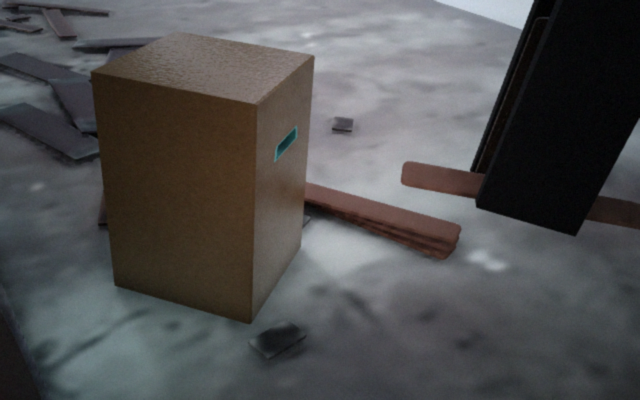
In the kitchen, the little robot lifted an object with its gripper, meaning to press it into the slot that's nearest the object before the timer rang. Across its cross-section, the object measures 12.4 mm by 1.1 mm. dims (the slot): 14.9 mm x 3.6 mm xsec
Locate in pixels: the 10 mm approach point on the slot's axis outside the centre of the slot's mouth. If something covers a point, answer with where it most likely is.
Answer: (321, 149)

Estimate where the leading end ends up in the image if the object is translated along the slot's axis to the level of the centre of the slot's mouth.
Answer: (293, 148)

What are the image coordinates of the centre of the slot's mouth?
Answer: (286, 142)

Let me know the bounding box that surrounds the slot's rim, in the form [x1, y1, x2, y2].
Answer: [276, 128, 295, 159]

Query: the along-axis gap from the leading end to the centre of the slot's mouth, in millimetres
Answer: 31.7

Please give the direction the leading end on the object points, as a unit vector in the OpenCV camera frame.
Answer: [-0.98, -0.19, 0.08]

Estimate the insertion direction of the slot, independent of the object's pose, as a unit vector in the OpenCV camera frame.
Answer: [-0.95, -0.22, 0.23]

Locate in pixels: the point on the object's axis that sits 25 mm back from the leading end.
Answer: (493, 188)

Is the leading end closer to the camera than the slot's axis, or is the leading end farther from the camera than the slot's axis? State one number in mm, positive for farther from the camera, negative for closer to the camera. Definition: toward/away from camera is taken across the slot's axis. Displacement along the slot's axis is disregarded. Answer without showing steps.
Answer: 7.1

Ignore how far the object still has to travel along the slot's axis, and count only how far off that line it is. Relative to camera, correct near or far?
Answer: Near

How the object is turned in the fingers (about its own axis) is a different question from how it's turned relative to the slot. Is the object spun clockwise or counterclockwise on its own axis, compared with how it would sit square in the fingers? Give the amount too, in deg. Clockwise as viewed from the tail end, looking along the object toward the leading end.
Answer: 9 degrees counterclockwise

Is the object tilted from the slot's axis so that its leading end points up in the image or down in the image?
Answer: down

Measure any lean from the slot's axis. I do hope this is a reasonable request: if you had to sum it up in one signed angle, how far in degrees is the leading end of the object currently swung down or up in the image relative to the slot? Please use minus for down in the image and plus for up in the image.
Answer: -2°

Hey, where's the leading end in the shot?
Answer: (401, 171)

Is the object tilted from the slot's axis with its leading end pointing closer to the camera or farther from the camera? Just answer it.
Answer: closer

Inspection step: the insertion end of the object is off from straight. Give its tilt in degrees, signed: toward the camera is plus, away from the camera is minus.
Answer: 9°

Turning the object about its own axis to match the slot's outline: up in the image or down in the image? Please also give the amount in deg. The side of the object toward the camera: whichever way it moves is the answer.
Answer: 4 degrees up

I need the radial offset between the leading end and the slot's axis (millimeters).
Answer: 7.2
